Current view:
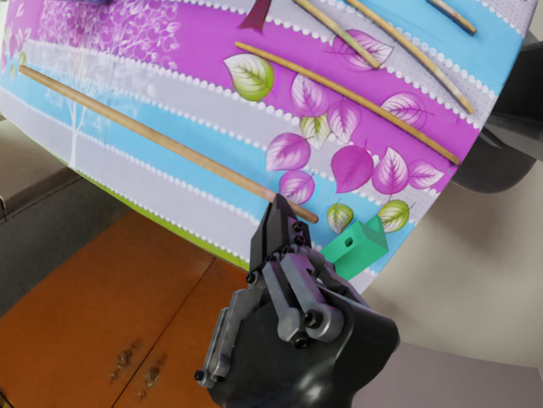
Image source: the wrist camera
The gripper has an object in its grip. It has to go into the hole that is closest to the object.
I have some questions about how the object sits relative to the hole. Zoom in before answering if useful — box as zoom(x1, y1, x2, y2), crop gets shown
zoom(270, 180, 370, 280)
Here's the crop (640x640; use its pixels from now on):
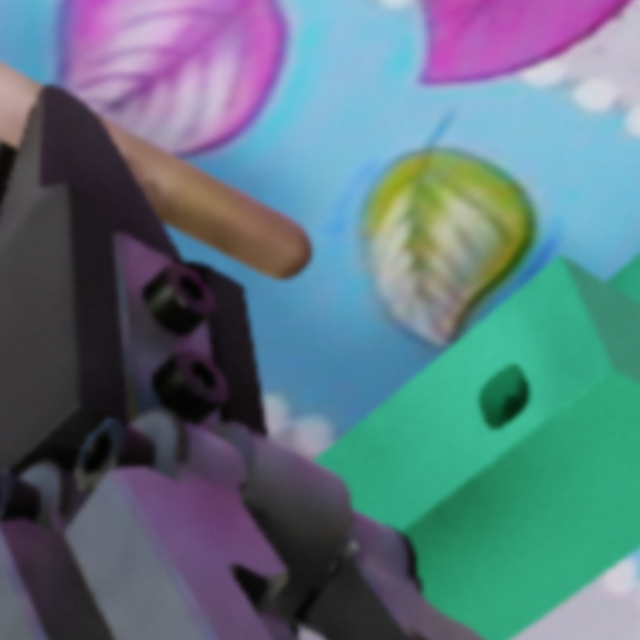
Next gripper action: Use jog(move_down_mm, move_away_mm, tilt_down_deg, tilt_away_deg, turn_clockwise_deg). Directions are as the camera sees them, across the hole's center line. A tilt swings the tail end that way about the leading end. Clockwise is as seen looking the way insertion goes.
jog(3.0, -9.7, 0, -1, 0)
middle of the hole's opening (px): (504, 396)
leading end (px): (302, 259)
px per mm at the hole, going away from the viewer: 5.7
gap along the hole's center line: 30.8 mm
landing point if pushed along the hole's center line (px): (468, 349)
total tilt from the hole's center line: 1°
